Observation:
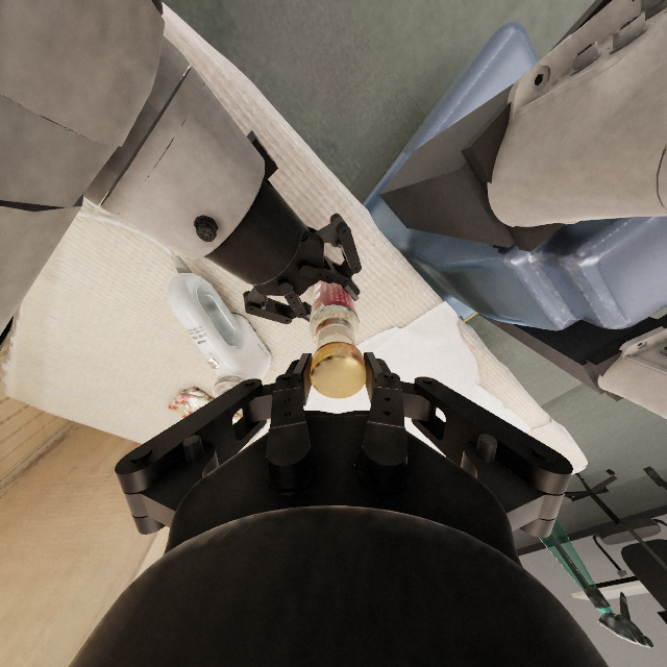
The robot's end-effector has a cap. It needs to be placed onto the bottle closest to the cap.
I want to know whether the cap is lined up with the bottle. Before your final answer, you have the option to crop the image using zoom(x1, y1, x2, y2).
zoom(290, 290, 400, 400)
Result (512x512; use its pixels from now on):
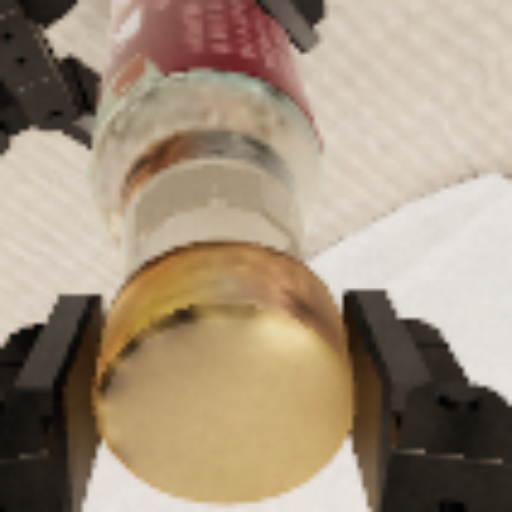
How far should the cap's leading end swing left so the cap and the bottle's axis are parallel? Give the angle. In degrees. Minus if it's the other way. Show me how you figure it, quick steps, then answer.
Leading end at (224, 340)
10 mm back along its center line: (223, 379)
If it were straight, that would be at (227, 380)
The difference has a component of 3.8 px left
At about 6.26 px/mm, that's 3.8 / 6.26 = 0.6 mm
Its rear end leans asin(0.6 / 10) = 3° that way, so its leading end points right
Answer: 3
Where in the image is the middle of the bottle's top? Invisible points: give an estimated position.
(215, 276)
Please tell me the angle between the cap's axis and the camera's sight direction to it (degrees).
37 degrees
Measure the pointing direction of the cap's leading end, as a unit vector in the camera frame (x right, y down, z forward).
[0.02, -0.49, 0.87]
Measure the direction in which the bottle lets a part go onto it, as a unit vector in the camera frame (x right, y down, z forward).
[-0.04, -0.51, 0.86]
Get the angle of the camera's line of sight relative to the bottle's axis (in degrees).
35 degrees
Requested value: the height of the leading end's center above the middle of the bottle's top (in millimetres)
23.4 mm
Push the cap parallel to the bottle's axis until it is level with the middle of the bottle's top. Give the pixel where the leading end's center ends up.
(216, 262)
